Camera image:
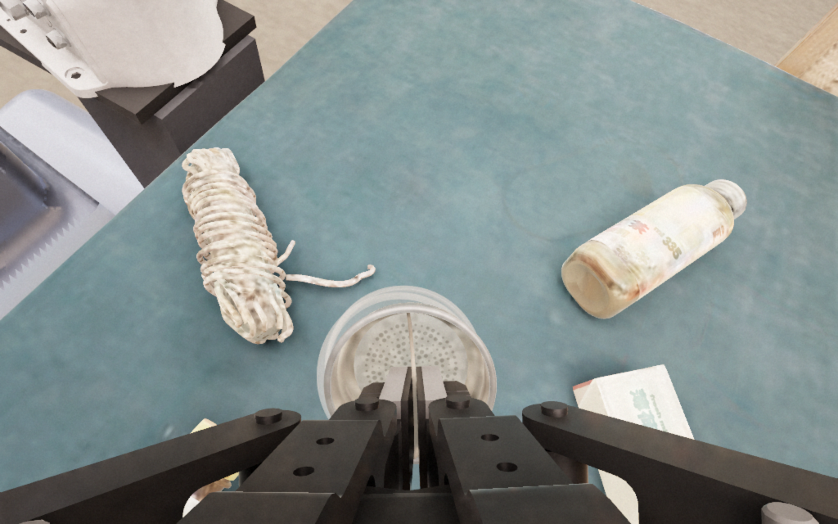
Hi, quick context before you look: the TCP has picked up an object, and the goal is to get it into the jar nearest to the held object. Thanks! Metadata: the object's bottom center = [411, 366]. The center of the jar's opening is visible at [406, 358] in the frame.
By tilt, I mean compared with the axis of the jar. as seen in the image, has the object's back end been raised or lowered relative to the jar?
it's been lowered.

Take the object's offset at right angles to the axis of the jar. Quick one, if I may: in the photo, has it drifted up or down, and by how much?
Down, 6.4 mm

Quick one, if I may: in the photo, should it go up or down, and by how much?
Up, 6.4 mm

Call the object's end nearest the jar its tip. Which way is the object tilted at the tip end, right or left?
Right

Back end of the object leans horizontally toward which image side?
Left
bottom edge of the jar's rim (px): [405, 436]
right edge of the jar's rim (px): [477, 360]
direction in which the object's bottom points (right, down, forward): [0.00, -0.22, 0.98]
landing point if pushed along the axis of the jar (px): [406, 375]
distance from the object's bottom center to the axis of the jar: 6.4 mm
